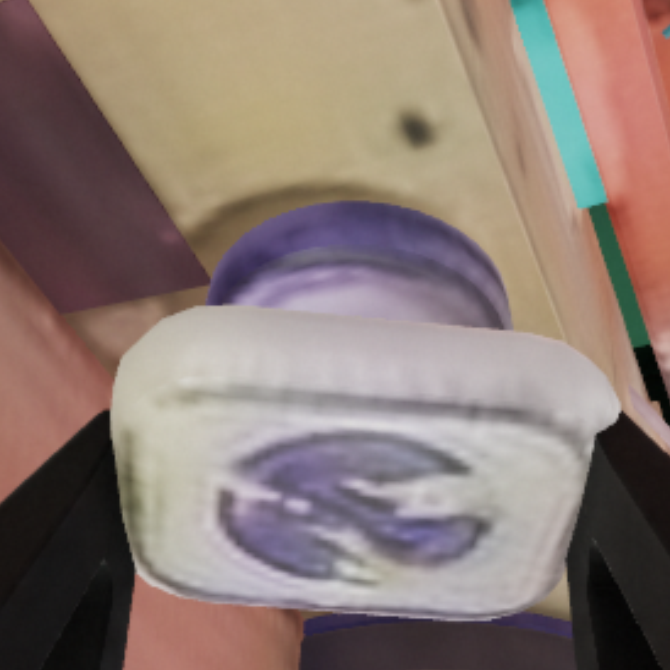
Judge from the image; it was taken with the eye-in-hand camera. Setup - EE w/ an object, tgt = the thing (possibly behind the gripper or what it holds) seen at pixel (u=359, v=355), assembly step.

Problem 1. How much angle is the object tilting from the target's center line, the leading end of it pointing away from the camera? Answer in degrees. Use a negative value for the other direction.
1
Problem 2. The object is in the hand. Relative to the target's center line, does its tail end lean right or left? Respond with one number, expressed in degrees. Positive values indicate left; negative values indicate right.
0
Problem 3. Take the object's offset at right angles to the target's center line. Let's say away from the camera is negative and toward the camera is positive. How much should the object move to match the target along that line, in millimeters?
-3.6 mm
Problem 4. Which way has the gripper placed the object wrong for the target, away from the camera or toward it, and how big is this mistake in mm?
Toward the camera, 3.6 mm.
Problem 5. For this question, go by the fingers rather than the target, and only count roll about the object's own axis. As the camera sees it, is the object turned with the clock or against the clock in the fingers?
with
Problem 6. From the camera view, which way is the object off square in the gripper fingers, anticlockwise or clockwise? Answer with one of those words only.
clockwise
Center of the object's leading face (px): (357, 431)
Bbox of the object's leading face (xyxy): [138, 284, 618, 546]
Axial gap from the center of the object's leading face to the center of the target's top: 13.1 mm
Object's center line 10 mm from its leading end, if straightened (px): (356, 517)
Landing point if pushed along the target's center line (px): (358, 334)
